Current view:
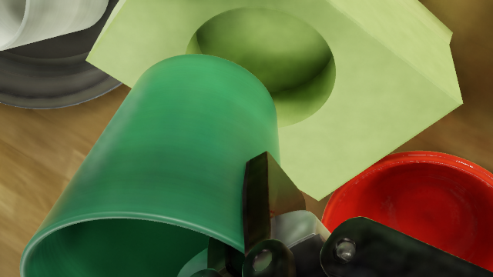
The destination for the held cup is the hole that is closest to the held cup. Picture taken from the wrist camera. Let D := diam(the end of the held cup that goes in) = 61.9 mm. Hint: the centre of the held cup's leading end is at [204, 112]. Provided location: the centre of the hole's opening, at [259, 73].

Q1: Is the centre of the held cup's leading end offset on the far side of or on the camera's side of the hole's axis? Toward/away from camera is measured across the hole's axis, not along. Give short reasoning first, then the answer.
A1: Leading end at [204, 112], hole at [259, 73]
Gap along the axis ≈ 25.6 mm
Pushed straight in, it lands at [215, 71]
Its miss has a component of 8.3 px away from the camera
Scale that way ≈ 1.9 px/mm
Offset = 8.3 / 1.9 = 4.4 mm
Final answer: far side

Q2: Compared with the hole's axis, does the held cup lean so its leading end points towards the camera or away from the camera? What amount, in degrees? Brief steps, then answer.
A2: Leading end at [204, 112]
50 mm back along its center line: [178, 212]
If it were straight, that would be at [177, 215]
The difference has a component of 3.5 px towards the camera
At about 1.87 px/mm, that's 3.5 / 1.87 = 1.9 mm
Its back end leans asin(1.9 / 50) = 2° that way, so its leading end points away from the camera
Final answer: away, 2°
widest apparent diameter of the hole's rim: 152 px
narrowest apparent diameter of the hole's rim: 121 px
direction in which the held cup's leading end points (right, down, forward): [0.11, -0.67, 0.73]
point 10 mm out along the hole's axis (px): [256, 88]
